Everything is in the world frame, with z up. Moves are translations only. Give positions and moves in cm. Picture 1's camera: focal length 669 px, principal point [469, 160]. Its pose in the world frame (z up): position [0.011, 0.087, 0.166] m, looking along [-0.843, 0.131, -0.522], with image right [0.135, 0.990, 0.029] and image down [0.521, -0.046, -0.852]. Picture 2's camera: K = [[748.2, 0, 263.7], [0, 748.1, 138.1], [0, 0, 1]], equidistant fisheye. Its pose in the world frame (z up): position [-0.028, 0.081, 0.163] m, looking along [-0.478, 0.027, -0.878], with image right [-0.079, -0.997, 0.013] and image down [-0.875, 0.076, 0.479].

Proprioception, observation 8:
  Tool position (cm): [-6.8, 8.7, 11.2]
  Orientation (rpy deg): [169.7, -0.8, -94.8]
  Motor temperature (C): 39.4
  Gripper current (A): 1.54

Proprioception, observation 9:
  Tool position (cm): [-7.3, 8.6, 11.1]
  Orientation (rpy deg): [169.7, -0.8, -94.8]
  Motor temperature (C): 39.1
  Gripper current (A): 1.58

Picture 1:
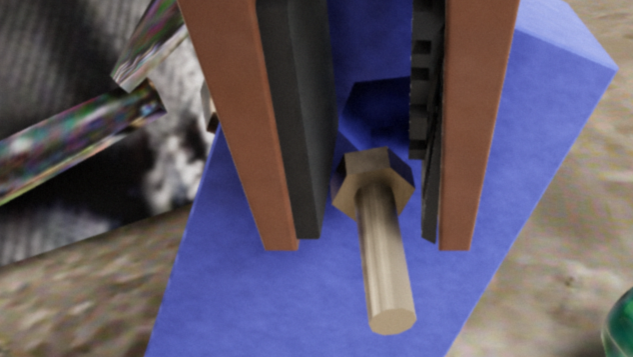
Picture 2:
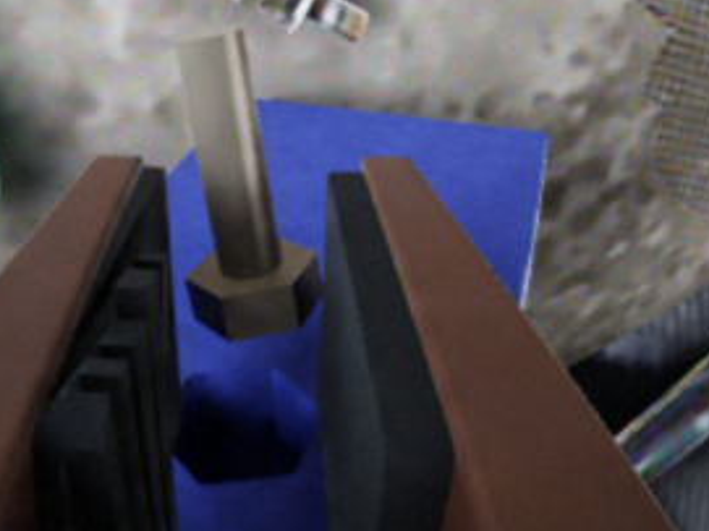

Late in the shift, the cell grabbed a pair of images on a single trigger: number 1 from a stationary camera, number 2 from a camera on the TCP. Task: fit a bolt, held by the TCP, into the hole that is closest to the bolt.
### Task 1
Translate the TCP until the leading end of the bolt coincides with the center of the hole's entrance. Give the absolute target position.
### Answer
[-8.9, 9.0, 11.2]

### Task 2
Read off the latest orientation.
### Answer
[169.7, -0.8, -94.8]
